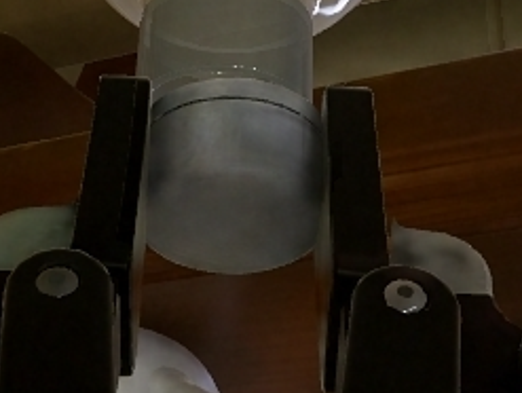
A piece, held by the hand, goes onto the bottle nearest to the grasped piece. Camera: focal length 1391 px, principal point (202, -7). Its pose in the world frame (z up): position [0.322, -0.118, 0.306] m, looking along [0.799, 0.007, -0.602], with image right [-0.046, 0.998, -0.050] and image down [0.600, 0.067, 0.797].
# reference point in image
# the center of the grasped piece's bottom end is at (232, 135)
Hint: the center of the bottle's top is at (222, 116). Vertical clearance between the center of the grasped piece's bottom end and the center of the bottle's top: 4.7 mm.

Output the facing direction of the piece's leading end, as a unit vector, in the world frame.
[0.11, -0.02, -0.99]
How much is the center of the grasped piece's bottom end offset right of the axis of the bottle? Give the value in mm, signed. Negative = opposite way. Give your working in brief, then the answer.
Leading end at (232, 135), bottle at (222, 116)
Gap along the axis ≈ 4.7 mm
Pushed straight on, it lands at (234, 107)
Its miss has a component of 11.1 px right
Scale that way ≈ 6.95 px/mm
Offset = 11.1 / 6.95 = 1.6 mm
So: 1.6
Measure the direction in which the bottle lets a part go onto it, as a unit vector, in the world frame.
[0.00, 0.00, -1.00]
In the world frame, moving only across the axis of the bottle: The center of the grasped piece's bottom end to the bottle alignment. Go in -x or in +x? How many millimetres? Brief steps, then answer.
Move right ≈ -1.6 mm, along [-0.04, 1.00, 0.00]
Move away from the camera ≈ 2.7 mm, along [1.00, 0.04, 0.00]
x: -1.6 × -0.04 + 2.7 × 1.0 = 2.8 mm
So: 2.8 mm +x
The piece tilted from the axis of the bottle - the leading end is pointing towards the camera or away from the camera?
Away
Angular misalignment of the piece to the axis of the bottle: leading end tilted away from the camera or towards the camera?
Away
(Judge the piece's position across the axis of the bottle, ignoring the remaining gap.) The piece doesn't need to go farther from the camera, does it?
Yes, it does.
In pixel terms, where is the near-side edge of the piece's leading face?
(235, 74)
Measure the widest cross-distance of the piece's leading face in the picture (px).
189
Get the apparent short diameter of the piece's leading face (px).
114
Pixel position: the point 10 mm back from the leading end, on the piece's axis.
(232, 193)
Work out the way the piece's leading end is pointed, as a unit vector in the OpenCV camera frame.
[0.03, -0.73, 0.69]
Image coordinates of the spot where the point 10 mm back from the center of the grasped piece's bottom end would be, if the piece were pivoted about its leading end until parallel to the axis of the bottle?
(230, 198)
